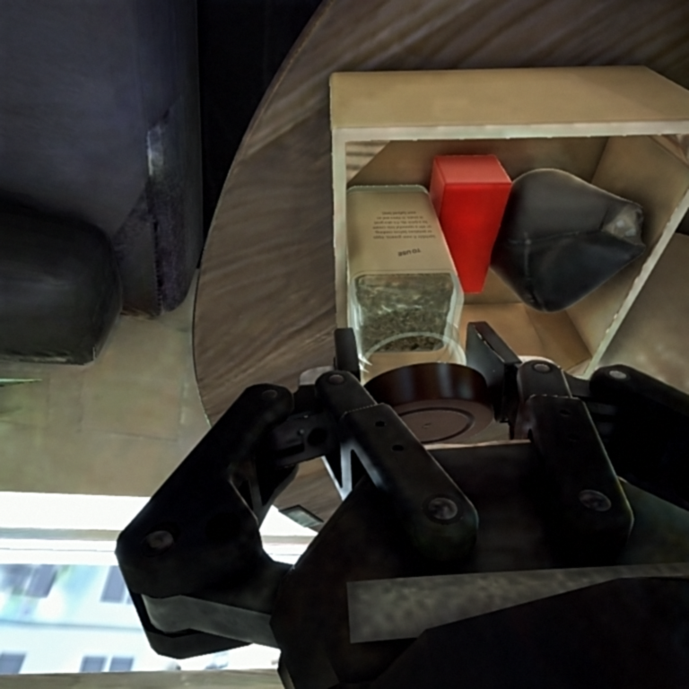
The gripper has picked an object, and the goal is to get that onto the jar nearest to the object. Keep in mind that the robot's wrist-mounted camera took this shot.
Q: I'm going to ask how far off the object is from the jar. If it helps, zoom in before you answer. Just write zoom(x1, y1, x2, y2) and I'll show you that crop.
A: zoom(350, 280, 550, 480)
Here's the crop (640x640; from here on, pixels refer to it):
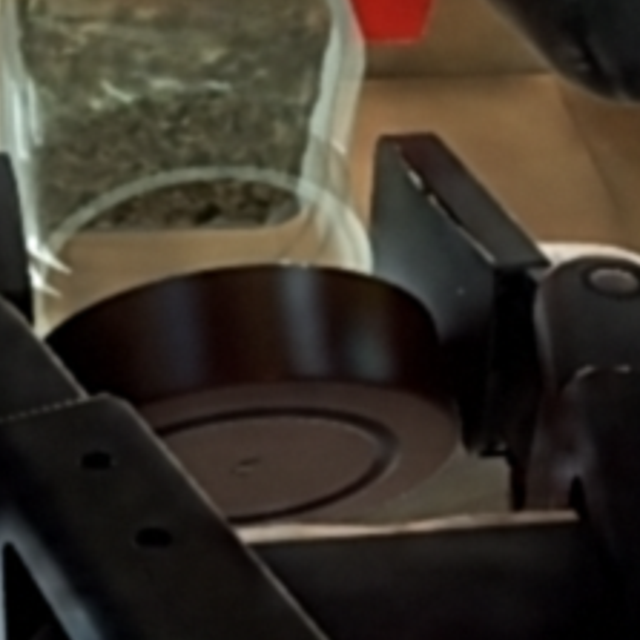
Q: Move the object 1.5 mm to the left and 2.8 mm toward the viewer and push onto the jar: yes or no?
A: No. Tilt the object's tail end 12.0° toward the viewer, pivoting on its leading end. Then make that move, and guide it straight on.
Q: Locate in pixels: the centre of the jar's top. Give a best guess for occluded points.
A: (197, 289)
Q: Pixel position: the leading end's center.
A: (226, 364)
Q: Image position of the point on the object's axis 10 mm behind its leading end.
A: (240, 450)
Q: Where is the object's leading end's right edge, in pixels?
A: (435, 334)
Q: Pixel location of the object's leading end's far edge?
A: (241, 441)
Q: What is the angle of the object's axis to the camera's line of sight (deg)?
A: 64.8°
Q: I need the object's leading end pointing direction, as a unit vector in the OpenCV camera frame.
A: [-0.05, -0.84, 0.54]
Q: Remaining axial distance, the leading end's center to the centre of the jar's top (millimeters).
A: 8.8 mm
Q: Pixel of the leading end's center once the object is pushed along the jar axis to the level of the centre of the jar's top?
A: (214, 303)
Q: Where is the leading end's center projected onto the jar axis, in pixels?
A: (209, 351)
